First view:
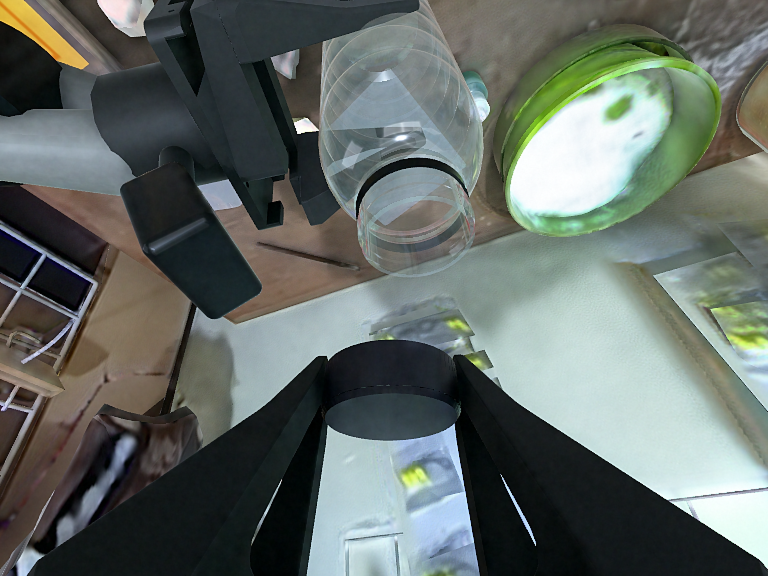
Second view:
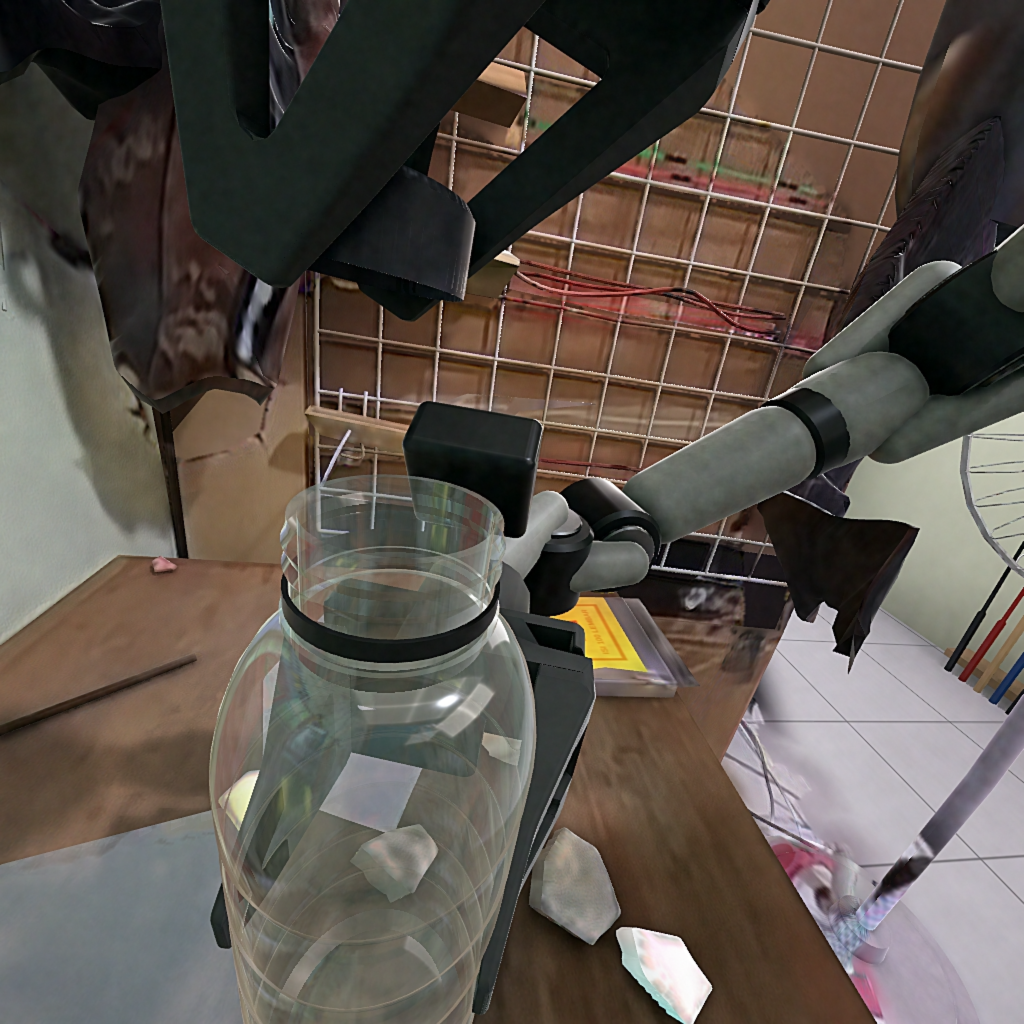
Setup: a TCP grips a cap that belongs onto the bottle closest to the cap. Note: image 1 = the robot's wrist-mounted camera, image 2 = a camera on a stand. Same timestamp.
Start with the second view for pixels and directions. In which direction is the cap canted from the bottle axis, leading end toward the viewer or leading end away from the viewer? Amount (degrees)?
2° toward

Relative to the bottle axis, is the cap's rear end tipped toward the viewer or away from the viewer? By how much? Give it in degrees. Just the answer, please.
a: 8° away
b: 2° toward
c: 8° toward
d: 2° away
d

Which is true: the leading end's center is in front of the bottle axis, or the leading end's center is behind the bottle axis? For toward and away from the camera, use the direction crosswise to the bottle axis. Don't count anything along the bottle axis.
behind

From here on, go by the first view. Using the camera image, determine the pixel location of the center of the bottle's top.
(418, 241)

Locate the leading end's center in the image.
(390, 373)

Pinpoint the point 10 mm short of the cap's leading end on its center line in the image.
(390, 406)

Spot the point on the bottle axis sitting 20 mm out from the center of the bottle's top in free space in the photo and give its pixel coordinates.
(427, 291)

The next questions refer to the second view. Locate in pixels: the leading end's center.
(354, 275)

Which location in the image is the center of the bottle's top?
(401, 510)

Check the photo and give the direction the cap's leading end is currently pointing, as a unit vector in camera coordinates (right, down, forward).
[-0.20, 0.92, 0.32]

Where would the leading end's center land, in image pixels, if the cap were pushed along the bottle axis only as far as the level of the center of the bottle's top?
(350, 470)

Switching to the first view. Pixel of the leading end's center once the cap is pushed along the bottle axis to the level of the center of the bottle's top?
(381, 278)

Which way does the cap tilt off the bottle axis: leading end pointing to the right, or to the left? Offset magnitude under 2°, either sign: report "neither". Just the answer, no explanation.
right

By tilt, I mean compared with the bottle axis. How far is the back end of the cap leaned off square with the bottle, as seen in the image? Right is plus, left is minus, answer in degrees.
-4°
